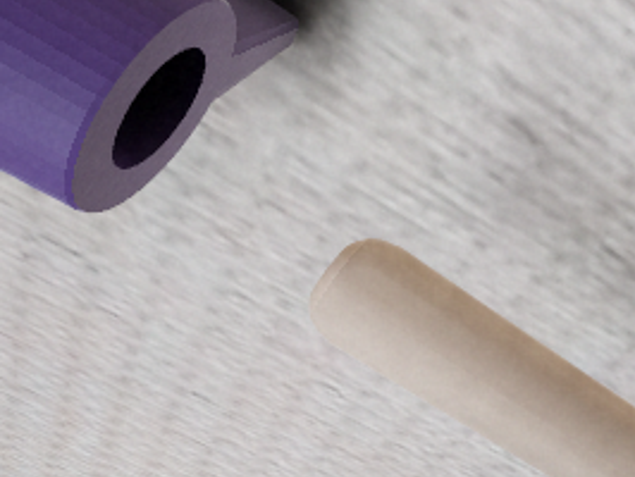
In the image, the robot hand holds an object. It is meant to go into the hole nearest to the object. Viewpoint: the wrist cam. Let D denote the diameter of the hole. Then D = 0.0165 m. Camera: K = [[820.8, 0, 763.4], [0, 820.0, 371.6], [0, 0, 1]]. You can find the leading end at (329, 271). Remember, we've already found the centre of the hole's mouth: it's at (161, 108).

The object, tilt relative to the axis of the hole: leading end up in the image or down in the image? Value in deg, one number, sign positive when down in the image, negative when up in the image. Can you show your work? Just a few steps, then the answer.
Leading end at (329, 271)
30 mm back along its center line: (534, 399)
If it were straight, that would be at (540, 388)
The difference has a component of 11.7 px down in the image
At about 7.3 px/mm, that's 11.7 / 7.3 = 1.6 mm
Its rear end leans asin(1.6 / 30) = 3° that way, so its leading end points up in the image
Answer: -3
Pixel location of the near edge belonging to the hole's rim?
(137, 92)
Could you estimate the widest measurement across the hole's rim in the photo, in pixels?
144 px
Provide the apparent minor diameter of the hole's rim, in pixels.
52 px
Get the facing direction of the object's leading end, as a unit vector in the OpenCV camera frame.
[-0.76, -0.55, -0.35]
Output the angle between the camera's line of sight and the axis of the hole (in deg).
73 deg
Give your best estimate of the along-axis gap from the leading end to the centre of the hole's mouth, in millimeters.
23.8 mm
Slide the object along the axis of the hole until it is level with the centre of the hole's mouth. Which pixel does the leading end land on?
(127, 158)
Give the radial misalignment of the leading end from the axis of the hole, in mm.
6.8 mm
